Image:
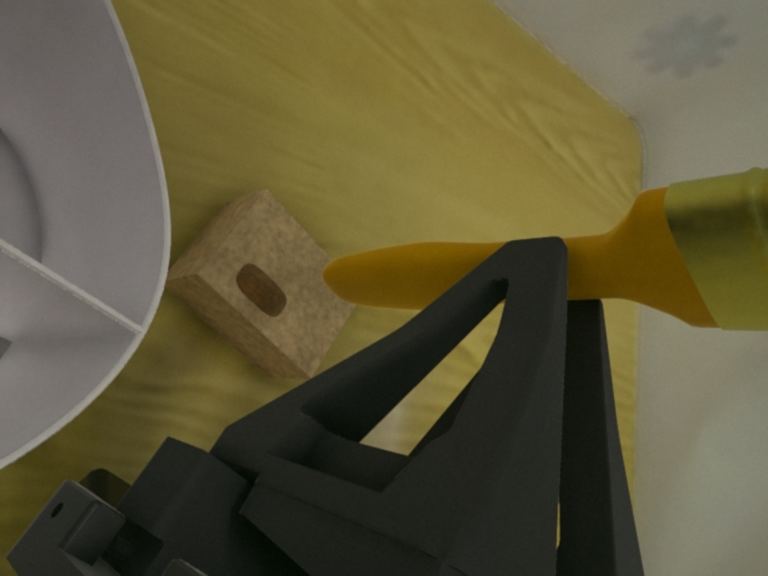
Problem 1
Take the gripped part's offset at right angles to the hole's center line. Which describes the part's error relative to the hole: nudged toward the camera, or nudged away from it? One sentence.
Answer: It's nudged away from the camera.
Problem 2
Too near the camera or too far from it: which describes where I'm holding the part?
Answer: Too far from it.
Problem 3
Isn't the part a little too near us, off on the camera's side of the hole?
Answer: No
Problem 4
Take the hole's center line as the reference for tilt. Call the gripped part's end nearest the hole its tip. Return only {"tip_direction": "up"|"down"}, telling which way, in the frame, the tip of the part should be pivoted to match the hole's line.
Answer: {"tip_direction": "down"}
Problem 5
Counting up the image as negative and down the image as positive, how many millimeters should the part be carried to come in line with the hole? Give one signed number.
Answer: -1 mm
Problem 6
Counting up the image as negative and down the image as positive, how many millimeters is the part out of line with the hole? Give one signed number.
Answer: +1 mm
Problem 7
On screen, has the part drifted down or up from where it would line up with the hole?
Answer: Down
